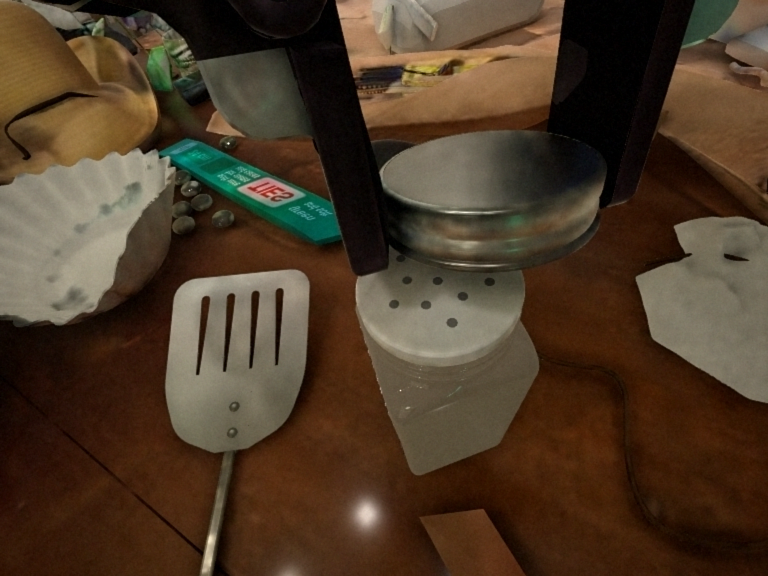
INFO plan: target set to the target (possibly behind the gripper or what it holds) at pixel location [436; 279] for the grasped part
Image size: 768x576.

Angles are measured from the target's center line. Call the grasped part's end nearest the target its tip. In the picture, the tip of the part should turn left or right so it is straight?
left
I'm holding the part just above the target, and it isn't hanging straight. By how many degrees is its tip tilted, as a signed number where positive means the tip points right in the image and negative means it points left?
3°
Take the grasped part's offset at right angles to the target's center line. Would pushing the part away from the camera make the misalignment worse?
Yes
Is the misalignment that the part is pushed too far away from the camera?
Yes
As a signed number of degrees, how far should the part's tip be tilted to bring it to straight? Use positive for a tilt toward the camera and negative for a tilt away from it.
-14°
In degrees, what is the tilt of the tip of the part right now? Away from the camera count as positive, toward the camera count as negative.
-14°
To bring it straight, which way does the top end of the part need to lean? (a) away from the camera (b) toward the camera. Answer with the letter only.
b
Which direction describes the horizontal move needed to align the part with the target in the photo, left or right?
Left
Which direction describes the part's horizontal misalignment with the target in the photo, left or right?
Right
